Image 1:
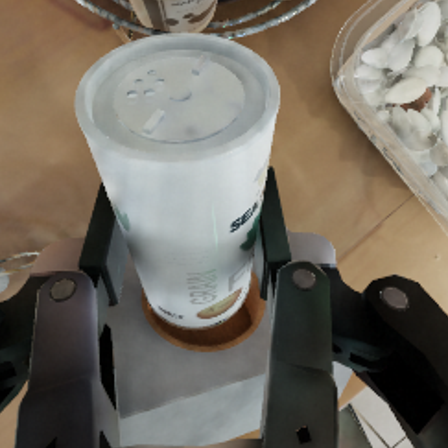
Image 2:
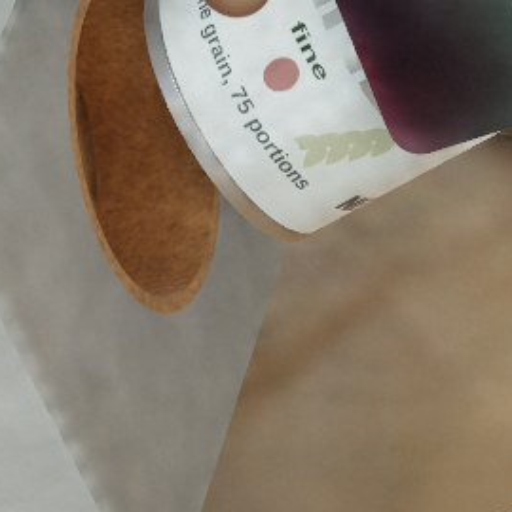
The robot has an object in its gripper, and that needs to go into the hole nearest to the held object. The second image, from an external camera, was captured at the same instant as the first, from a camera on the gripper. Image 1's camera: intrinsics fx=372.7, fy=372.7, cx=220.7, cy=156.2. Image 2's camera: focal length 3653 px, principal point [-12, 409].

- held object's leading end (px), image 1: [197, 273]
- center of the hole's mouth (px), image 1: [204, 292]
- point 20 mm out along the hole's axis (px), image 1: [208, 257]
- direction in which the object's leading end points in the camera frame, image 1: [-0.01, 0.66, 0.75]
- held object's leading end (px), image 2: [230, 109]
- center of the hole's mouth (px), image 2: [147, 135]
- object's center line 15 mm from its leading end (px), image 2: [320, 59]
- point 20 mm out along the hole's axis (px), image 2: [280, 115]
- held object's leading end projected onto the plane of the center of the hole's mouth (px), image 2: [154, 121]
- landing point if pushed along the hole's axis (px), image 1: [194, 293]
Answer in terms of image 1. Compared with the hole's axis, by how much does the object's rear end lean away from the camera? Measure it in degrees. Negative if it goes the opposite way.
-19
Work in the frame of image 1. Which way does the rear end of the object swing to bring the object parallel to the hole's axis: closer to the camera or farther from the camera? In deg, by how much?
farther, 19 deg
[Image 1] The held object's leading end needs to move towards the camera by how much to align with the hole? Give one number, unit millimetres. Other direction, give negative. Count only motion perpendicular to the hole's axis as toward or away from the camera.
-1.0
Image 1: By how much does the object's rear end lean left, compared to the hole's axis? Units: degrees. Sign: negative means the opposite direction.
5
